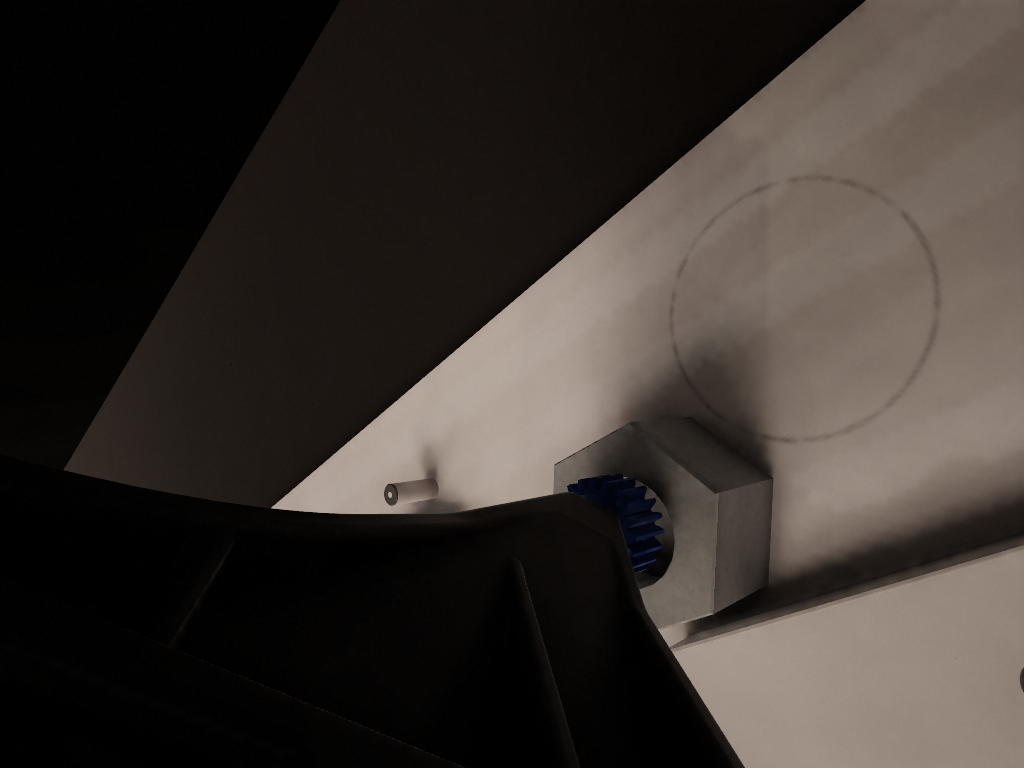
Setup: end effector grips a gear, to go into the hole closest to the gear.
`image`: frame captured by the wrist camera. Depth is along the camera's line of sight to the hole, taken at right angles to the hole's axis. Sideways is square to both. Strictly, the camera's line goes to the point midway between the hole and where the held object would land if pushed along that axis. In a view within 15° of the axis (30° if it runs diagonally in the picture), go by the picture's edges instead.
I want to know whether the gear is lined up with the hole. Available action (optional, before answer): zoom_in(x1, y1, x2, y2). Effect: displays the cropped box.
zoom_in(530, 460, 770, 700)
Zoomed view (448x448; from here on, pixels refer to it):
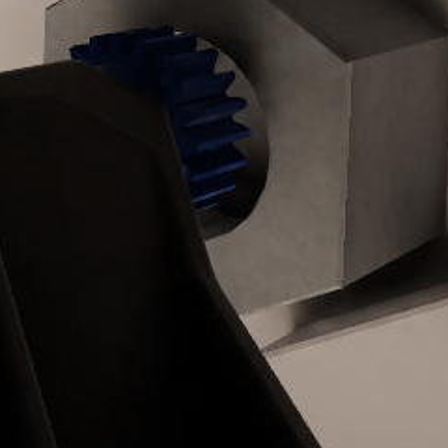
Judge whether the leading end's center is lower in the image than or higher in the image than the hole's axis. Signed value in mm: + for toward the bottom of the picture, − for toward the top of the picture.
-2.1
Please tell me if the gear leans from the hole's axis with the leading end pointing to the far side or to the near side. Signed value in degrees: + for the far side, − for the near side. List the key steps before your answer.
If it were straight, the gear would be seen about 36° from end-on
It's seen about 36° from end-on
Its rear end leans 36 - 36 = 0°
So: 0
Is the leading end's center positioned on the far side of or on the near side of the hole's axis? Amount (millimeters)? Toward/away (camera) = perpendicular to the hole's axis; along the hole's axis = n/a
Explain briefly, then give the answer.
Leading end at x=169, y=118, hole at x=177, y=135
Gap along the axis ≈ 4.4 mm
Pushed straight in, it lands at x=190, y=113
Its miss has a component of 19.0 px to the near side
Scale that way ≈ 6.66 px/mm
Offset = 19.0 / 6.66 = 2.9 mm
So: 2.9 mm to the near side
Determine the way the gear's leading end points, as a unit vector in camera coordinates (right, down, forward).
[0.69, 0.01, 0.72]
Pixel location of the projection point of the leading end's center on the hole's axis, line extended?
x=156, y=141
